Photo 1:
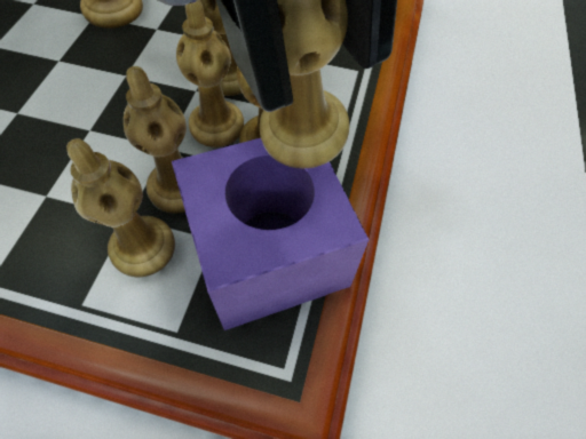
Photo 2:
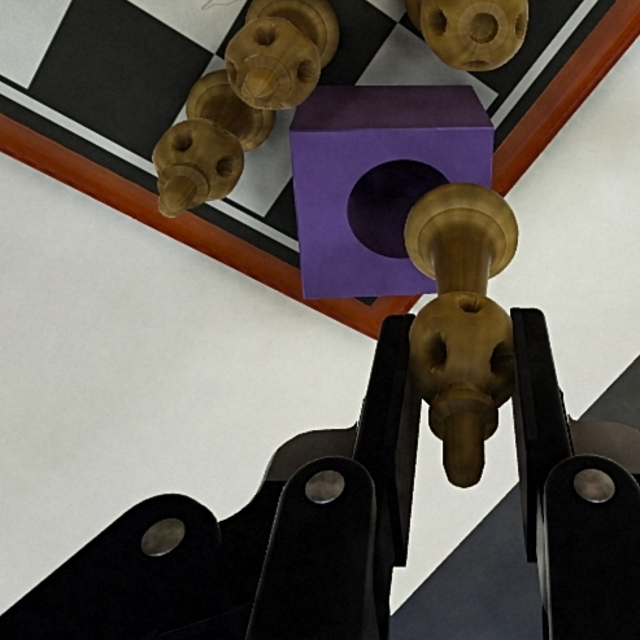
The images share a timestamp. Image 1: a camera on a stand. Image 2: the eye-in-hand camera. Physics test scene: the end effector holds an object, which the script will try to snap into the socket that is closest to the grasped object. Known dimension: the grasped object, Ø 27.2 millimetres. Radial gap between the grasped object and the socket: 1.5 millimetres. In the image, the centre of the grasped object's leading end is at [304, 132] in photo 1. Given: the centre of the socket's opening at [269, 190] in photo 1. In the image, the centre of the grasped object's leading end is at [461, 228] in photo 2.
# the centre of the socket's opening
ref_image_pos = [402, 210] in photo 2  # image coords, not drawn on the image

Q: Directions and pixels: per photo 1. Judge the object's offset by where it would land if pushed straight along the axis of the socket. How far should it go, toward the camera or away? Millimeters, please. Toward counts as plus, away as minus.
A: +9.0 mm
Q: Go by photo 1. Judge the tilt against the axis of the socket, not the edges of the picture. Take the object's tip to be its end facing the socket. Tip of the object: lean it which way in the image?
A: Left
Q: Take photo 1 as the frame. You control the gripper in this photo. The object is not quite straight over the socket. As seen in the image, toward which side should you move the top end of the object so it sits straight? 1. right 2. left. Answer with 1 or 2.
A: 1
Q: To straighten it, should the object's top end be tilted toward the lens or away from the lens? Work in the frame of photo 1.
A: Away from the lens, 6.7 degrees.
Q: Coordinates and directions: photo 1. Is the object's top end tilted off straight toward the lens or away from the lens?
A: Toward the lens, 6.7 degrees.
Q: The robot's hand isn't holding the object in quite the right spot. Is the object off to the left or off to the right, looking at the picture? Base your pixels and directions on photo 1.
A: It's off to the right.
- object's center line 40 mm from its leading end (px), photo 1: [297, 28]
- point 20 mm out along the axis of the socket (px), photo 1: [268, 153]
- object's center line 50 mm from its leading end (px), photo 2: [462, 386]
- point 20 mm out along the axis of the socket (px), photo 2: [406, 248]
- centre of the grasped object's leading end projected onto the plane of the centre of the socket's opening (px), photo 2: [451, 194]
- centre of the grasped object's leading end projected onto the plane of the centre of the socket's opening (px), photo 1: [301, 170]
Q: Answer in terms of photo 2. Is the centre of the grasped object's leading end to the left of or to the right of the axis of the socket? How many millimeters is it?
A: right, 13.9 mm
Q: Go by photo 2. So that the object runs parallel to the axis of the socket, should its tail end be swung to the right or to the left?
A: right
